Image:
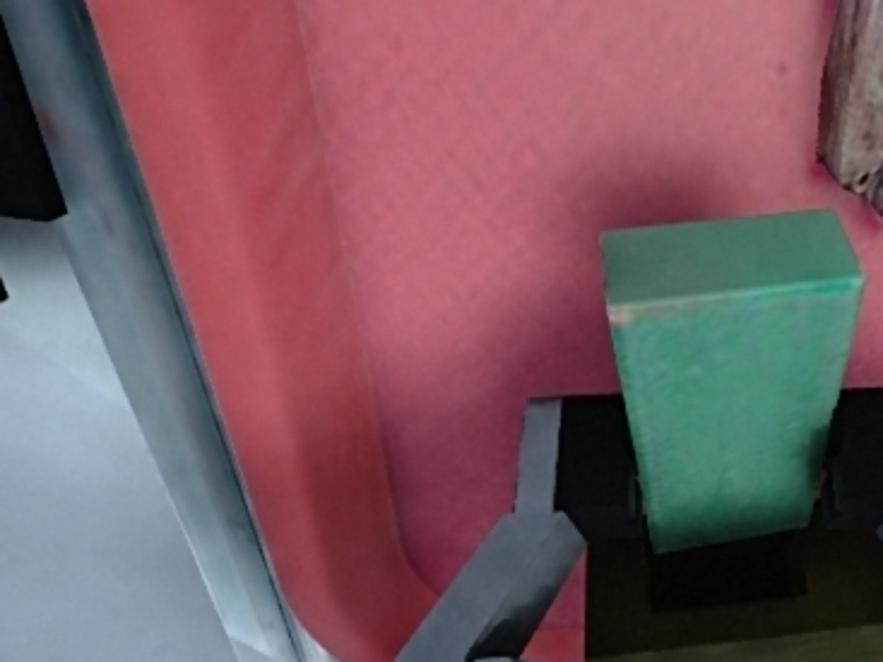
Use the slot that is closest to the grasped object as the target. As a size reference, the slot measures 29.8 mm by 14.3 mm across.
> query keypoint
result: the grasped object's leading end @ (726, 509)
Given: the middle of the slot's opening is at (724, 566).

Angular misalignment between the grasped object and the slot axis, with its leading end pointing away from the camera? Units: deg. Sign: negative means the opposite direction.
-1
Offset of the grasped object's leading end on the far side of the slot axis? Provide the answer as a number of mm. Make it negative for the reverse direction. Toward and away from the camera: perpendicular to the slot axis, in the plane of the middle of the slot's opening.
8
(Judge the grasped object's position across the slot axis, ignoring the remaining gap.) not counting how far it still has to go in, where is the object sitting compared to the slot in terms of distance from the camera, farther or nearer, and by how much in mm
farther, 8 mm
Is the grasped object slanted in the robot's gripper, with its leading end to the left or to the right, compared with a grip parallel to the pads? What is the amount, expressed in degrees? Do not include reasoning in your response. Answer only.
0°
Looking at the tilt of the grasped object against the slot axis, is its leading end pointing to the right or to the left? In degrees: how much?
1° right
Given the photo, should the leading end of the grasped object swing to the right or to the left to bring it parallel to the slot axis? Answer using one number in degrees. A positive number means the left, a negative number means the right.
1
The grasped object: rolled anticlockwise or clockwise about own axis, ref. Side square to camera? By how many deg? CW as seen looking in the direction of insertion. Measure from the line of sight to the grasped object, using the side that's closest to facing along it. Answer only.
11° anticlockwise
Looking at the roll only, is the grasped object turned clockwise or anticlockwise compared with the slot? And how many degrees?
4° anticlockwise
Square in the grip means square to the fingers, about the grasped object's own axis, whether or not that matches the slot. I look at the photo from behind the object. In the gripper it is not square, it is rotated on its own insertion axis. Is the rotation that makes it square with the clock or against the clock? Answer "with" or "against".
with
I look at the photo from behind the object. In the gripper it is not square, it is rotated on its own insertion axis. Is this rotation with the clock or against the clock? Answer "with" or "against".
against
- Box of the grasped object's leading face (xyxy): [645, 467, 809, 556]
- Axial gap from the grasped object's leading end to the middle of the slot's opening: 7 mm
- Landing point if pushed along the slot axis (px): (725, 524)
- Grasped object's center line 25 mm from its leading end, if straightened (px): (731, 438)
